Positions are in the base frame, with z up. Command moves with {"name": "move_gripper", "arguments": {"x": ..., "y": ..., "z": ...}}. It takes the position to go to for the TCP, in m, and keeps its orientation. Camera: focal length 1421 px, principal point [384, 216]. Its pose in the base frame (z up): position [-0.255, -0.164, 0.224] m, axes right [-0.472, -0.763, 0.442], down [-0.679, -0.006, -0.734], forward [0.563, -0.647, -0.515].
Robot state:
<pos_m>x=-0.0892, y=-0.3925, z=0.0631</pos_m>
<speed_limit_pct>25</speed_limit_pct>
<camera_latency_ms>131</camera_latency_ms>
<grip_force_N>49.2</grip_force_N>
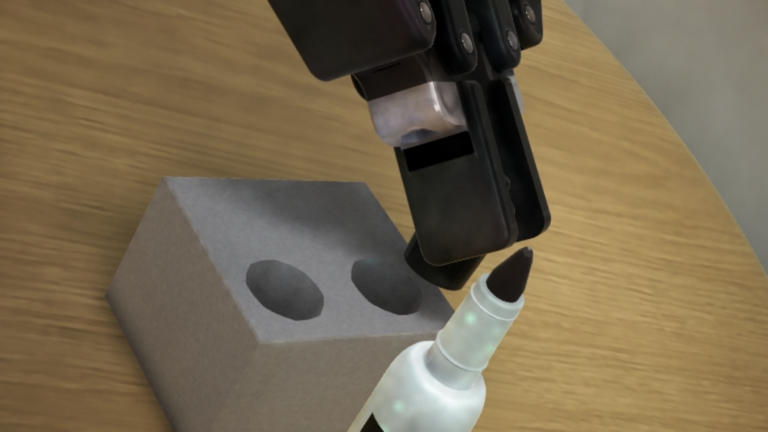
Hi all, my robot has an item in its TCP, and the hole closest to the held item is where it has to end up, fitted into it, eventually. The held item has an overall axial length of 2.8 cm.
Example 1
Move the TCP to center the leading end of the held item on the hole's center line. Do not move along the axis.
{"name": "move_gripper", "arguments": {"x": -0.0848, "y": -0.3868, "z": 0.0631}}

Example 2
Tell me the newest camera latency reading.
131 ms
